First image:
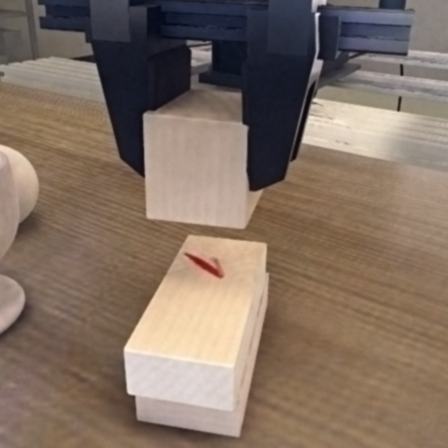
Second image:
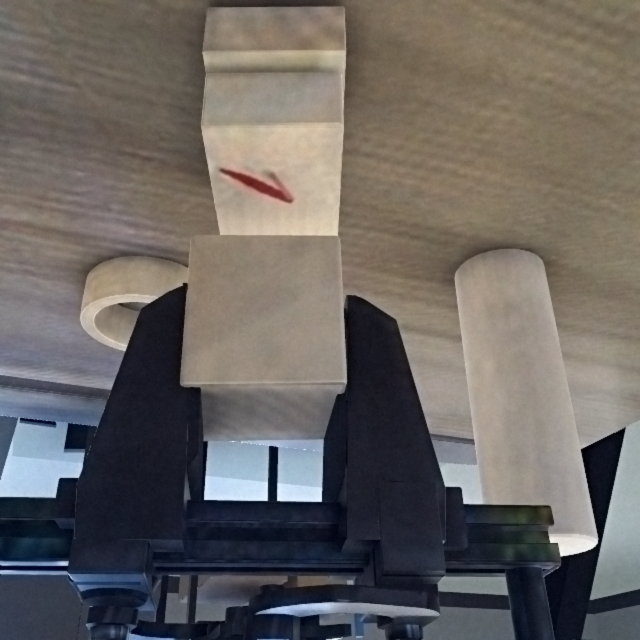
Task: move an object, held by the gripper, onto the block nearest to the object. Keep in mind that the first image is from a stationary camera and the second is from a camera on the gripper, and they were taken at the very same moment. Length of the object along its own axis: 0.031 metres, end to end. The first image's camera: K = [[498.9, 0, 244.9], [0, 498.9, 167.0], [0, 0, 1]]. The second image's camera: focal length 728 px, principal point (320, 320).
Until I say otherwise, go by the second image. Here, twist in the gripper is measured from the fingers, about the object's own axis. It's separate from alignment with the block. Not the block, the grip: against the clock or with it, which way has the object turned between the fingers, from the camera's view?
against
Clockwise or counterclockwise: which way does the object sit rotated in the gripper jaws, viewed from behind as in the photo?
Counterclockwise
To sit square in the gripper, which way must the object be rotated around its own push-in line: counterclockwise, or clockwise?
It must be rotated clockwise, by 2.7 degrees.
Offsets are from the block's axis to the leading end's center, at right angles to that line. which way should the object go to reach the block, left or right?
right
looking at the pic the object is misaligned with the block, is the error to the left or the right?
to the left
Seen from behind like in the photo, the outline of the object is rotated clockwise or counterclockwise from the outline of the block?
clockwise
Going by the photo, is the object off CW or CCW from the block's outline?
It's off 2.6° CW.
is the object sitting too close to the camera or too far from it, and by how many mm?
too close to the camera, 10.4 mm
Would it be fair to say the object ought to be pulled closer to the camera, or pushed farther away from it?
pushed
